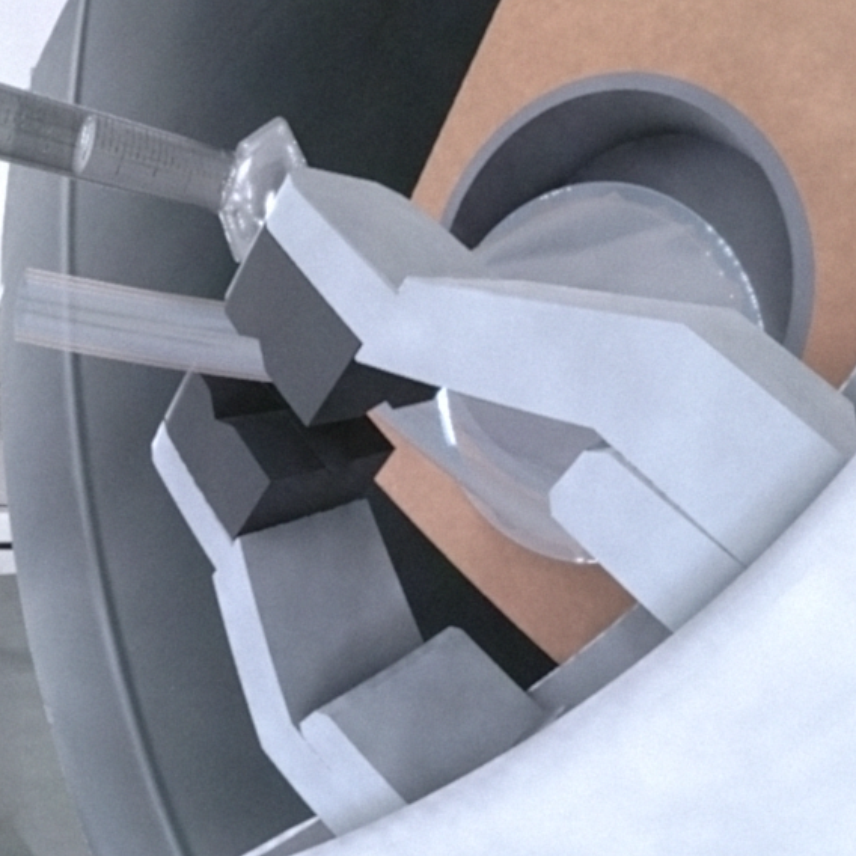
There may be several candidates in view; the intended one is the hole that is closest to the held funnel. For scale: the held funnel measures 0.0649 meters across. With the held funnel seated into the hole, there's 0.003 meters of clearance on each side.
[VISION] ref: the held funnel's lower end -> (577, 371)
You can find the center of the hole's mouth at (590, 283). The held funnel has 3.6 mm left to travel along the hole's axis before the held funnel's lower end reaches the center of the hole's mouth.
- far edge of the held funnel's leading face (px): (436, 350)
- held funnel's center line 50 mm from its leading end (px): (337, 354)
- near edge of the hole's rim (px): (793, 288)
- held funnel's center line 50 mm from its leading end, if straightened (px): (343, 372)
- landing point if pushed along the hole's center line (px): (587, 371)

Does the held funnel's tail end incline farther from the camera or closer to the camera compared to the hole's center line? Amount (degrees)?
farther, 2 degrees

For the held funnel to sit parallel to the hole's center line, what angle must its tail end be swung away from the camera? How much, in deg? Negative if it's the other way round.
-2

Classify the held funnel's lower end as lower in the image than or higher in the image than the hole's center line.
lower

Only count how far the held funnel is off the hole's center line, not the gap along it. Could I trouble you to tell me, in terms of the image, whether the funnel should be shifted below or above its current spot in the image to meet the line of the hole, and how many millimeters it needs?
Above, 15 mm

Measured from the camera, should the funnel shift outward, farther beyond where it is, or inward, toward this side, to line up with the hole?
Outward
